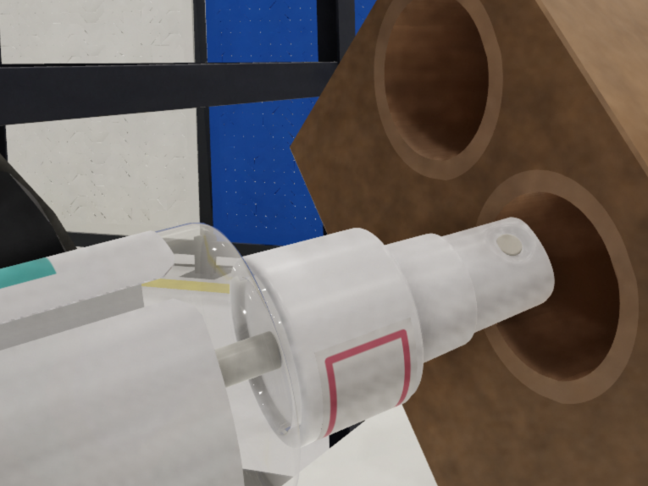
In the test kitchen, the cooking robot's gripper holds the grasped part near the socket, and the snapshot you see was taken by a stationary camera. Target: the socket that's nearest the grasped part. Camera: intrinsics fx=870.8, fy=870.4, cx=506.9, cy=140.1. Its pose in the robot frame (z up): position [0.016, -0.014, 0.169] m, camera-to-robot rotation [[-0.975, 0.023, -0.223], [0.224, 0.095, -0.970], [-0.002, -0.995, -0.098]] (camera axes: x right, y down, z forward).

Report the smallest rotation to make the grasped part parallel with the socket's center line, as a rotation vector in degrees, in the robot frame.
[4, -8, 8]

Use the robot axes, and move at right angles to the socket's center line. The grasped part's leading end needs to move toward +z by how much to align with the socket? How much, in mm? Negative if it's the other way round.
-5.3

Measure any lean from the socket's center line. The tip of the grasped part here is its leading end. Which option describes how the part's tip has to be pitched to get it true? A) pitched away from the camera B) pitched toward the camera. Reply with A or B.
A

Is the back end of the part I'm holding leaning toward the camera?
No.

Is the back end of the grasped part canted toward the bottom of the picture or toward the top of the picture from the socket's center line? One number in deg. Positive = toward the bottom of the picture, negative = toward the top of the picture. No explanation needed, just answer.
6

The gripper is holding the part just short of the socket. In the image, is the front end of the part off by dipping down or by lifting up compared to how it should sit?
up

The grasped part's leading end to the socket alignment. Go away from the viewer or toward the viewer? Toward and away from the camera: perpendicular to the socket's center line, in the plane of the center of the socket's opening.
away
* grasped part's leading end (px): [528, 259]
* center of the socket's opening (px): [546, 285]
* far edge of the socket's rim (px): [487, 299]
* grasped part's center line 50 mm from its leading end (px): [225, 367]
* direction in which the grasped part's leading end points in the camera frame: [0.81, -0.21, 0.55]
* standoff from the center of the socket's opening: 4.3 mm
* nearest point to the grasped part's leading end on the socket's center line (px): [527, 290]
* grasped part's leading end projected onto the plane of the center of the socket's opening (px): [546, 255]
